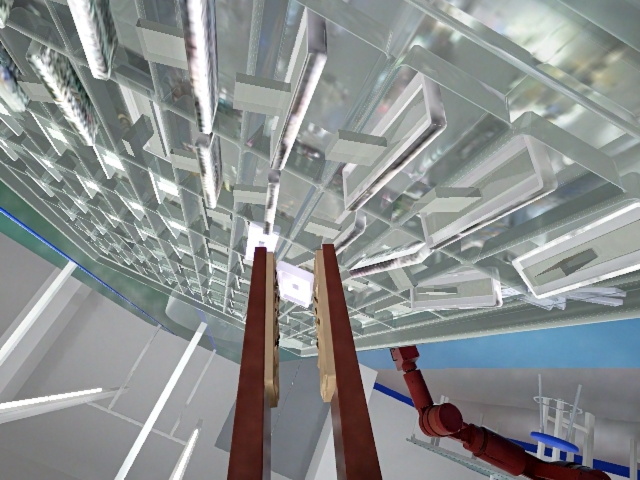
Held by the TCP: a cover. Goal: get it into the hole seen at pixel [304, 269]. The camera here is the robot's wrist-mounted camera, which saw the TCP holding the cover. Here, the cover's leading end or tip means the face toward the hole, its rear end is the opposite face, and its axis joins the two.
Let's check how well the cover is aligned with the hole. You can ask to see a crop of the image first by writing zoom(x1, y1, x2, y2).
zoom(250, 140, 450, 340)
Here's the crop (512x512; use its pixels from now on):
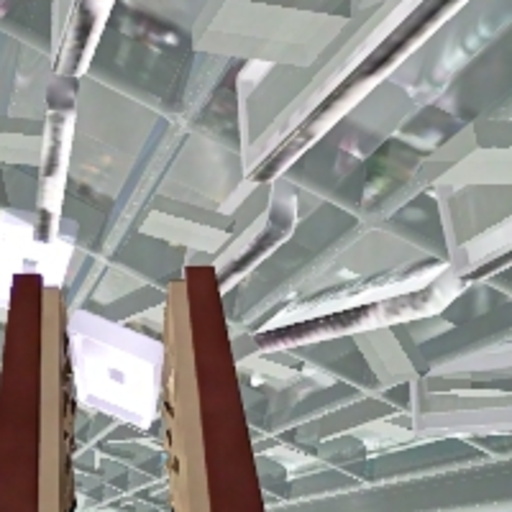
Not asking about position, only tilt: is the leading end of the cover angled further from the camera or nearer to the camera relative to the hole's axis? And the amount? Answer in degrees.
2° nearer
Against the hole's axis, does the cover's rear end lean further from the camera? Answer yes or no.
Yes
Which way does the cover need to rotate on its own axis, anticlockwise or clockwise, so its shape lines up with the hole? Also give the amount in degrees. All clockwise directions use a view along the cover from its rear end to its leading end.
12° clockwise
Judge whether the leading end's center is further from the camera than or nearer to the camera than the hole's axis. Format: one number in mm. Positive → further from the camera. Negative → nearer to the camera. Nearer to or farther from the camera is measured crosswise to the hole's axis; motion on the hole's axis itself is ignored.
-24.6
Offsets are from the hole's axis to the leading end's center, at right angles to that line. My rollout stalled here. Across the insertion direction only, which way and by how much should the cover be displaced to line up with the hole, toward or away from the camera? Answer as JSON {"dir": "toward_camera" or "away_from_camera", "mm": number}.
{"dir": "away_from_camera", "mm": 24.6}
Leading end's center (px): [121, 365]
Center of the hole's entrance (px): [138, 330]
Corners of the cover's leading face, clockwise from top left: [75, 305], [166, 342], [156, 412], [86, 382]
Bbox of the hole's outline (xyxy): [64, 264, 231, 381]
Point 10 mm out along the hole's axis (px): [115, 382]
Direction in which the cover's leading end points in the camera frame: [0.38, -0.84, 0.38]
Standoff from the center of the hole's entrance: 14.2 mm
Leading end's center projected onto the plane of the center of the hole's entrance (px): [160, 279]
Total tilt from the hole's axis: 2°
